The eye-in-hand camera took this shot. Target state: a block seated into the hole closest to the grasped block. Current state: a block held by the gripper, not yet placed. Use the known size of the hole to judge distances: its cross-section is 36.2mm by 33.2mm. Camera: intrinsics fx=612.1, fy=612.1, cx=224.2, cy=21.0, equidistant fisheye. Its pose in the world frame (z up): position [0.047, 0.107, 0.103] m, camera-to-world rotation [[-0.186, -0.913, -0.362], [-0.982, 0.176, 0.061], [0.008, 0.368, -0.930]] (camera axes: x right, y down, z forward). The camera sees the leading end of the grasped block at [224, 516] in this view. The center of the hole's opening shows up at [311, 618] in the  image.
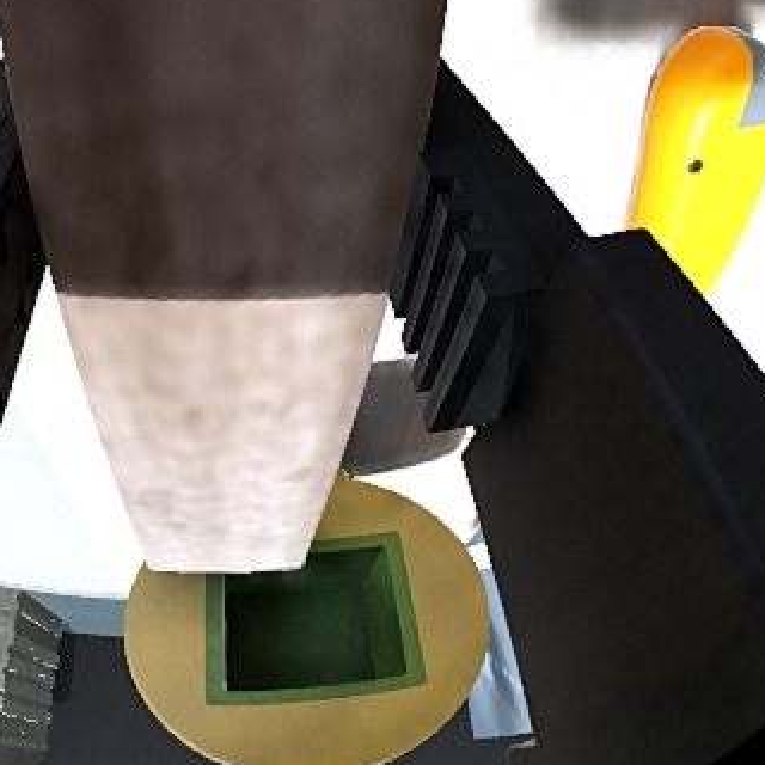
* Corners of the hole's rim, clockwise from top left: [222, 557], [385, 544], [408, 674], [223, 691]
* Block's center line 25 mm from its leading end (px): [224, 472]
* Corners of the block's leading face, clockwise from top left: [155, 461], [292, 460], [302, 569], [148, 571]
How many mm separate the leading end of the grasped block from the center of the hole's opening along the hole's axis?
Can't tell exactly when looking along the axis: about 2 to 18 mm. A side view would settle it.
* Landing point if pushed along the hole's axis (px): [225, 530]
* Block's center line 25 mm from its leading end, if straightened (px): [222, 469]
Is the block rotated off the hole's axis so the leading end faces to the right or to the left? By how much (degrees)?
1 deg left
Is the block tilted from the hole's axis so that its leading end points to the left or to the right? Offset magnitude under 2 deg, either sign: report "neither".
neither
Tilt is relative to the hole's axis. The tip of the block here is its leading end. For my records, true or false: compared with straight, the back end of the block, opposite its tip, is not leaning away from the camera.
True
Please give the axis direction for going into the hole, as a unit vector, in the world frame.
[-0.99, 0.17, 0.00]
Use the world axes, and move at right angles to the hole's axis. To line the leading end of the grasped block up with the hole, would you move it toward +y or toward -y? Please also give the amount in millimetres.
17.1 mm -y
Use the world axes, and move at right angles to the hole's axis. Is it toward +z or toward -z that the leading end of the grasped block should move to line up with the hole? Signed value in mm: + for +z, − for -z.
23.8
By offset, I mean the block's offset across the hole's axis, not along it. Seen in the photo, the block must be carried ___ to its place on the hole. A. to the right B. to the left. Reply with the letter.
A
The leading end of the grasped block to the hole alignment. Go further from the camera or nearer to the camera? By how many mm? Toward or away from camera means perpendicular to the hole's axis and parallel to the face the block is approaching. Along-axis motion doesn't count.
20.7 mm nearer
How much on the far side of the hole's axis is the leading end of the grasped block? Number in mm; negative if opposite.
20.7
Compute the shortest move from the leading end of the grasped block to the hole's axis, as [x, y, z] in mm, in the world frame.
[-3.0, -17.1, 23.8]
